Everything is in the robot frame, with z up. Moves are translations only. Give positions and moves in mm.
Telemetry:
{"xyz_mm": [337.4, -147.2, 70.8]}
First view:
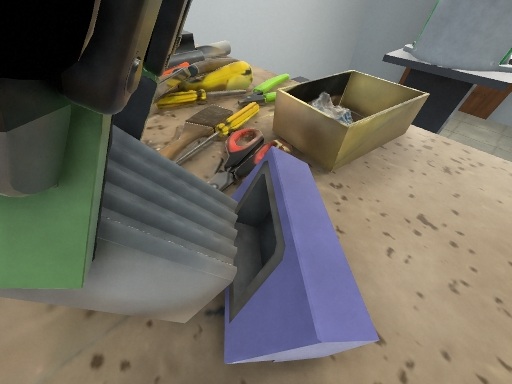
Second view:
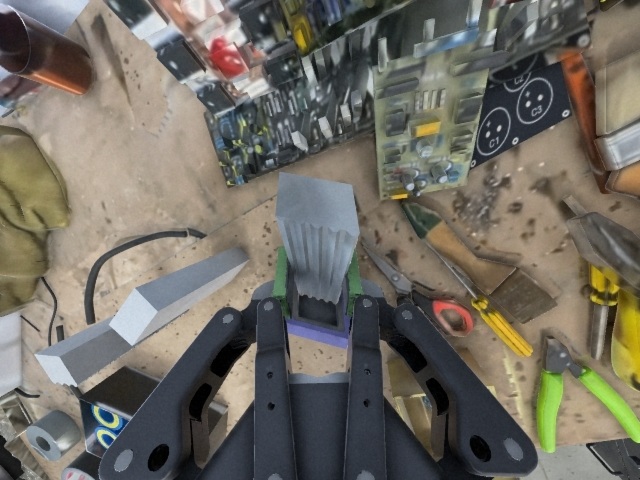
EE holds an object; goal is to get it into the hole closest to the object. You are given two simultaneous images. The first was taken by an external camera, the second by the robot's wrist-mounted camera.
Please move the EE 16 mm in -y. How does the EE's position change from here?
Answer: [0.0, -16.0, 0.0]
